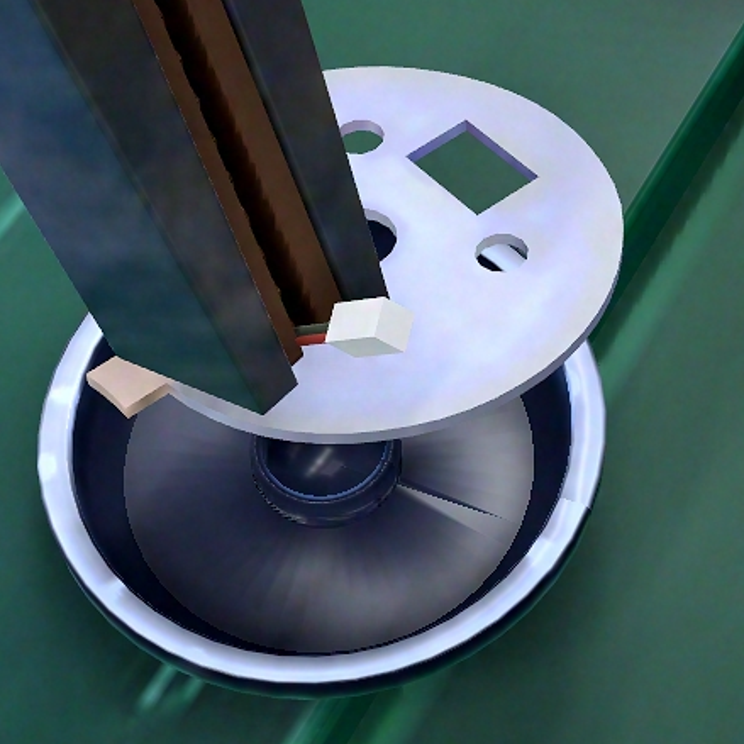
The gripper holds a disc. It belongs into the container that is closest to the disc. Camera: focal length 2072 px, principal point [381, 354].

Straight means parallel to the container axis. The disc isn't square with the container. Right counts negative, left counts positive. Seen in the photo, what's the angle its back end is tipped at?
-2°

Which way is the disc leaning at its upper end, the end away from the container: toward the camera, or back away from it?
Back away from it

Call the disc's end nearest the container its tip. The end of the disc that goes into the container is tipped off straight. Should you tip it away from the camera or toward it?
away

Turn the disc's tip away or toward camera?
away

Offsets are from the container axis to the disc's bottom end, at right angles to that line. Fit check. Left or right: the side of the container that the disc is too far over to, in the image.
Right
